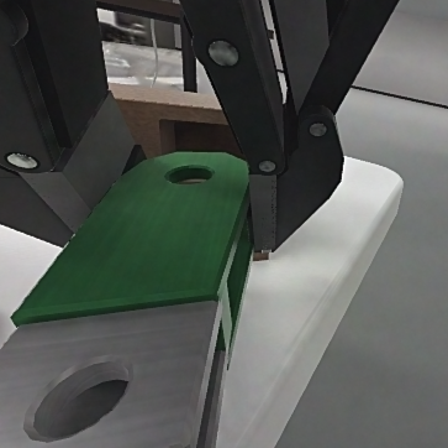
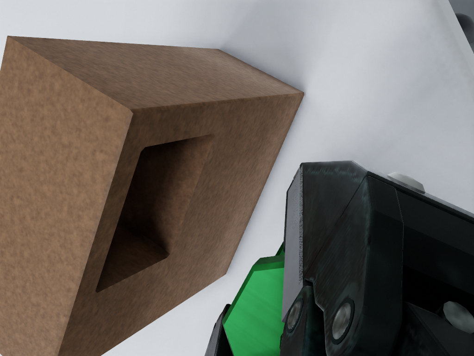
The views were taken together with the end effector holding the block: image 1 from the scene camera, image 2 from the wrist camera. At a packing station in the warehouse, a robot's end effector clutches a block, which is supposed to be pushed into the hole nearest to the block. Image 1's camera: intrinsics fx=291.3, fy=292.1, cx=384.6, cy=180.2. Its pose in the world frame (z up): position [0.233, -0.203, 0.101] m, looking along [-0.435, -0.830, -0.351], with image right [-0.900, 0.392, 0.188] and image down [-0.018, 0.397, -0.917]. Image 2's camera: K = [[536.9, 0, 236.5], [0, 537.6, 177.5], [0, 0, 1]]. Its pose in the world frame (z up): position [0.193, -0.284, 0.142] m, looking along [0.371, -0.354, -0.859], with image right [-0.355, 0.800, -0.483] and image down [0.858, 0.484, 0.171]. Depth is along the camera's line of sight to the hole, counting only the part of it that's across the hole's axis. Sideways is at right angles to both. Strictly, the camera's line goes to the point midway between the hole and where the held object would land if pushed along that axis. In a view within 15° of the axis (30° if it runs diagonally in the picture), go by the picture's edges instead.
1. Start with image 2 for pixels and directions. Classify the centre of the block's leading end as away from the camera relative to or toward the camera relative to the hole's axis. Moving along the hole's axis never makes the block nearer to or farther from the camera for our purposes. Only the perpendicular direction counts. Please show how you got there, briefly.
Image 2: leading end at (262, 267), hole at (157, 210)
Image 1: leading end at (207, 183), hole at (211, 153)
Let g be the gap along the axis, d the offset away from image 2's camera, and s the offset downward in image 2
s ≈ -2.1 mm
In image 2 it looks 22.8 mm out along the axis: 0.9 g + 0.44 d = 22.8
In image 1 it looks 10.3 mm out along the axis: 0.34 g + 0.91 d - 0.25 s = 10.3
Solving: g = 24.6 mm, d = 1.6 mm
Answer: away
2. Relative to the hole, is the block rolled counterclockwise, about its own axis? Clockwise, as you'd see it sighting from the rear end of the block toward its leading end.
yes
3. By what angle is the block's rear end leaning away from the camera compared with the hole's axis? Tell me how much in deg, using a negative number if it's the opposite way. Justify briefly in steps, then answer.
If it were straight, the block would be seen about 77° from end-on
It's seen about 83° from end-on
Its rear end leans 83 - 77 = 6° away from the camera, so its leading end points toward the camera
Answer: +6
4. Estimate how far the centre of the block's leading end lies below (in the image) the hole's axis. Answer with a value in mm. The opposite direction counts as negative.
-2.1
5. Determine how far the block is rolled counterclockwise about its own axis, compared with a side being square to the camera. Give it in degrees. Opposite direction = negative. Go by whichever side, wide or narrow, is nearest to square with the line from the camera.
+34
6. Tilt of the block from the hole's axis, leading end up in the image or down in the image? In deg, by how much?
up, 1°
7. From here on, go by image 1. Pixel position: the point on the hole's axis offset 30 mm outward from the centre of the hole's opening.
(201, 183)
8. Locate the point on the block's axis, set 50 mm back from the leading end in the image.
(156, 306)
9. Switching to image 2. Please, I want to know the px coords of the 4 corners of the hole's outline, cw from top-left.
(142, 147), (216, 133), (169, 256), (94, 294)
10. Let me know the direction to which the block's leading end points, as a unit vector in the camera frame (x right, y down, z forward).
[-0.81, -0.53, 0.24]
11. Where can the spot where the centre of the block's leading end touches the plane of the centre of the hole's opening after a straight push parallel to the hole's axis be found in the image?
(166, 203)
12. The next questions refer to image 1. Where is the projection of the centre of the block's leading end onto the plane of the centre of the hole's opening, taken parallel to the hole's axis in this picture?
(214, 159)
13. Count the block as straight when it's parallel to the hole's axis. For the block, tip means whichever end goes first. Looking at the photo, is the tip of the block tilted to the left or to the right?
To the right.
